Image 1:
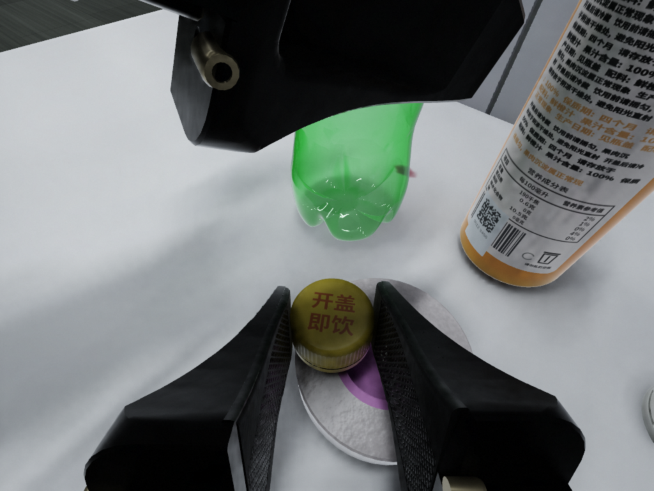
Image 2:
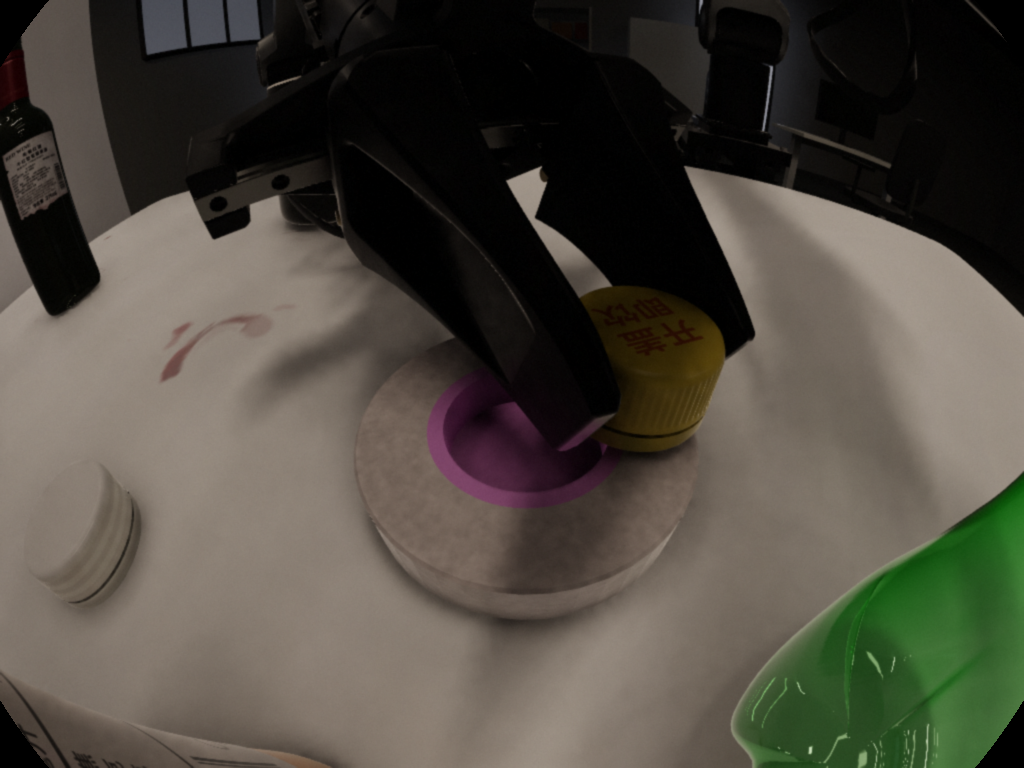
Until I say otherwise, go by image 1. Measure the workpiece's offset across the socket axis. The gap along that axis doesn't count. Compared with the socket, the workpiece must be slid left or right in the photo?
Right
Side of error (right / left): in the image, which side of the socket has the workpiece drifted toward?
Left
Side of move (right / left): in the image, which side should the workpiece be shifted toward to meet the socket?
Right
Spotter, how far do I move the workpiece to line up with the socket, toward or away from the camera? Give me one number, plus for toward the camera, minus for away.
+1 mm
